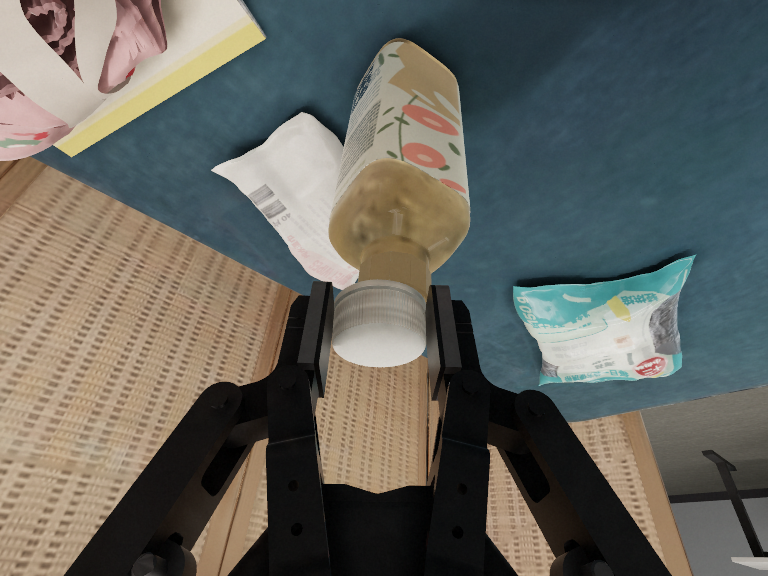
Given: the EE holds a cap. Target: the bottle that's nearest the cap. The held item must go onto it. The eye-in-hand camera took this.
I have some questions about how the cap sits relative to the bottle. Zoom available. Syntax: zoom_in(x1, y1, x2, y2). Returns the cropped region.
zoom_in(250, 210, 420, 380)
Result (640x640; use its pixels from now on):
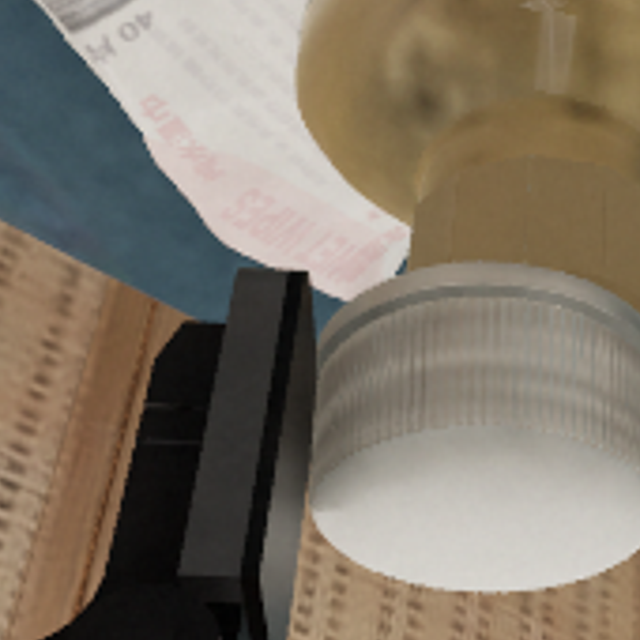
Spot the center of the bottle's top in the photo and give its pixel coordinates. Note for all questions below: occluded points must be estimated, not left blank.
(537, 353)
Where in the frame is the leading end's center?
(488, 366)
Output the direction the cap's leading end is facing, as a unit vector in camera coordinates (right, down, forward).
[0.01, -0.80, 0.60]
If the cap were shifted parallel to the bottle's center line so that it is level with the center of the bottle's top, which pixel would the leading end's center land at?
(490, 339)
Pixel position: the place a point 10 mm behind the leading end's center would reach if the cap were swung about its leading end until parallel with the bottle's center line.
(482, 445)
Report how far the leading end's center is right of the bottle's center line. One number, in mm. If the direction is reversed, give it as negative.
-5.3
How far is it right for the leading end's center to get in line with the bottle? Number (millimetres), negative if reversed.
+5.3
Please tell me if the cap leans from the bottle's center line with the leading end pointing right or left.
Left
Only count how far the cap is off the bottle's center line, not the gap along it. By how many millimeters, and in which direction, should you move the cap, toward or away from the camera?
2.2 mm away from the camera
